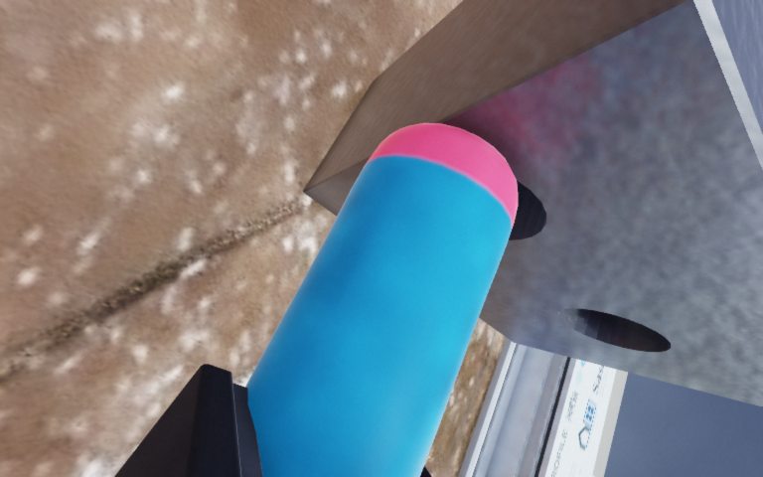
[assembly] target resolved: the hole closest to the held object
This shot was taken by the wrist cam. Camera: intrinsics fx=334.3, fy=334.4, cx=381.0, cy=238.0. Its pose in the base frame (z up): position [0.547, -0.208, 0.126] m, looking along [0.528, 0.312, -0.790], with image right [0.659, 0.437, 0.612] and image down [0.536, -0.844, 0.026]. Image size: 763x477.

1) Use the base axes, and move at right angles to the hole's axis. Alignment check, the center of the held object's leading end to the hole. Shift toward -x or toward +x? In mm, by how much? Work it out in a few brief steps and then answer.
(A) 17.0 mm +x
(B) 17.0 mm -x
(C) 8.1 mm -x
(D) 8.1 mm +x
Move to the right ≈ 9.2 mm, along [0.72, 0.00, 0.69]
Move further from the camera ≈ 15.0 mm, along [0.69, 0.00, -0.72]
x: 9.2 × 0.72 + 15.0 × 0.69 = 17.0 mm
Final answer: A

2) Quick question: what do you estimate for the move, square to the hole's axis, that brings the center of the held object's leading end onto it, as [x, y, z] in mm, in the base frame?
[17.0, 0.0, -4.5]

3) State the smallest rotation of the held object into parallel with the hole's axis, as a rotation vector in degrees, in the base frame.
[0, 0, -1]

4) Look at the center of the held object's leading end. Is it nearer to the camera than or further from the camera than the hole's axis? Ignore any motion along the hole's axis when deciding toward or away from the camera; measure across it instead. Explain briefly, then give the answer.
Leading end at (450, 166), hole at (477, 205)
Gap along the axis ≈ 2.3 mm
Pushed straight in, it lands at (454, 157)
Its miss has a component of 35.8 px nearer to the camera
Scale that way ≈ 2.39 px/mm
Offset = 35.8 / 2.39 = 15.0 mm
Final answer: nearer

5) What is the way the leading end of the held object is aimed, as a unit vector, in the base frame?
[-0.02, 1.00, 0.00]

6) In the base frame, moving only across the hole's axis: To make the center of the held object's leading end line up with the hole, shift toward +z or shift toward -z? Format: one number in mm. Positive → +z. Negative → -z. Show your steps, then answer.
Move to the right ≈ 9.2 mm, along [0.72, 0.00, 0.69]
Move further from the camera ≈ 15.0 mm, along [0.69, 0.00, -0.72]
z: 9.2 × 0.69 + 15.0 × -0.72 = -4.5 mm
Final answer: -4.5

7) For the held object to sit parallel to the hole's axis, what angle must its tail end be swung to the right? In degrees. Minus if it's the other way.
-1

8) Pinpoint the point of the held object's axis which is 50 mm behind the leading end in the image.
(342, 404)

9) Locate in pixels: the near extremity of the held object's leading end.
(464, 123)

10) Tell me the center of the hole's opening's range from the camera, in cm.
8.8 cm

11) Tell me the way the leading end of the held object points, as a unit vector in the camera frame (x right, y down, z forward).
[0.42, -0.86, 0.30]
